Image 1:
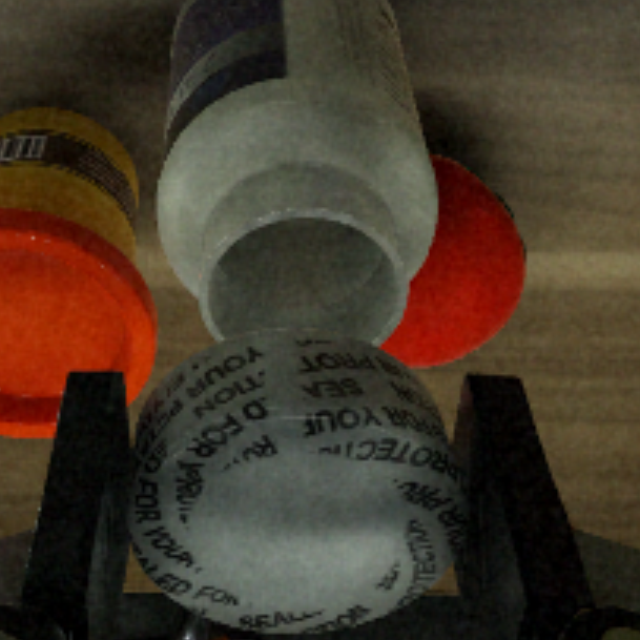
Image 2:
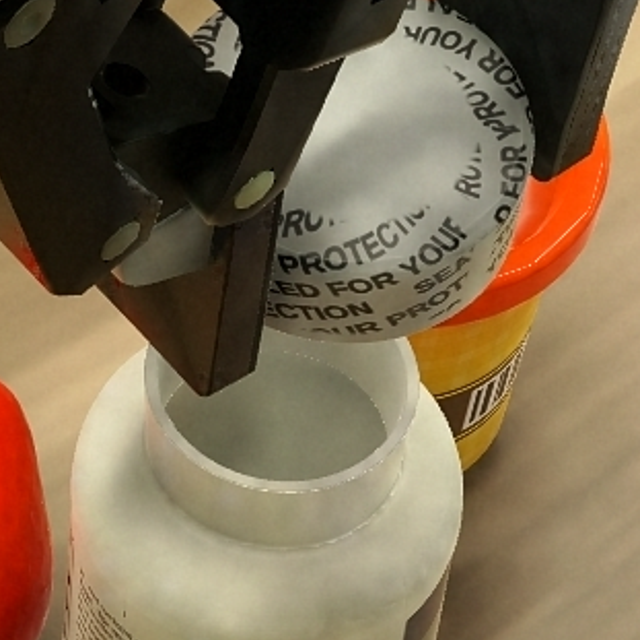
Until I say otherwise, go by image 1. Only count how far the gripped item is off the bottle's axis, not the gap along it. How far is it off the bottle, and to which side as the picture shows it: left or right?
3.5 mm to the left
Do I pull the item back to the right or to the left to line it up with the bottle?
right
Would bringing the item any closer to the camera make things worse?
Yes
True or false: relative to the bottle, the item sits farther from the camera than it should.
False
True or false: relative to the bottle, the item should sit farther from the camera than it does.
True
